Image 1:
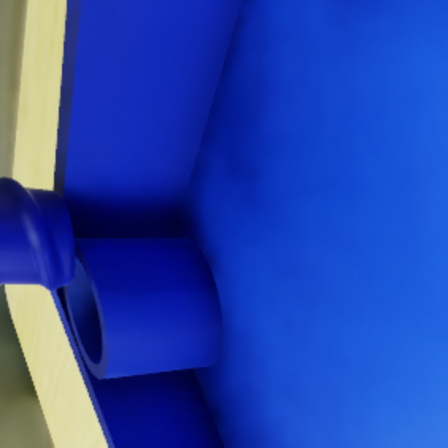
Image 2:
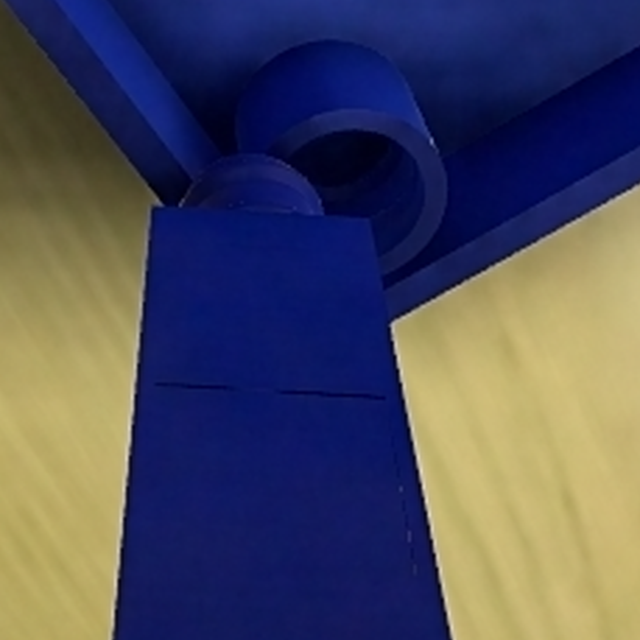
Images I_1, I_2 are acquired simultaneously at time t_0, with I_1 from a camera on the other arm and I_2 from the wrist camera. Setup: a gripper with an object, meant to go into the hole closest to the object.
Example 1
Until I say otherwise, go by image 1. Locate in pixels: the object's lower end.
(63, 239)

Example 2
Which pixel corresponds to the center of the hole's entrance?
(84, 311)

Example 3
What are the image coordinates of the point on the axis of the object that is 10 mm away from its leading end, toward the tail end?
(8, 236)

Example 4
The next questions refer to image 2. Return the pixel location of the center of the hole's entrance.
(348, 198)

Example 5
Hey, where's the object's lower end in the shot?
(249, 208)

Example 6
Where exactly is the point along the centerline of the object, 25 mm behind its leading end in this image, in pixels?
(253, 304)

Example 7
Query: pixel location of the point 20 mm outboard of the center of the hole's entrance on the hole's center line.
(370, 272)

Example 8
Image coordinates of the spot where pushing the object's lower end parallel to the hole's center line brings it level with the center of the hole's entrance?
(248, 205)

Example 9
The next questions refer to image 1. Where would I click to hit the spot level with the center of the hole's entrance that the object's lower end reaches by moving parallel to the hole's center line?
(67, 239)

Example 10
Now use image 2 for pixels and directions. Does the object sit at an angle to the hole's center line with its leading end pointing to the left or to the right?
right

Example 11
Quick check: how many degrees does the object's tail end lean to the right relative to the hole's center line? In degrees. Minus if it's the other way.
-4

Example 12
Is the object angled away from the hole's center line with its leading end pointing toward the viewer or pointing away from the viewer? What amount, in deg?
1° away

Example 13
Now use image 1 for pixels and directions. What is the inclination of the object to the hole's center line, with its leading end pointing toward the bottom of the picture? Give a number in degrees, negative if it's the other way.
4

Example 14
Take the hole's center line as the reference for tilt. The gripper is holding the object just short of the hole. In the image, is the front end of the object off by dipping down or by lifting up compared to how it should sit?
down
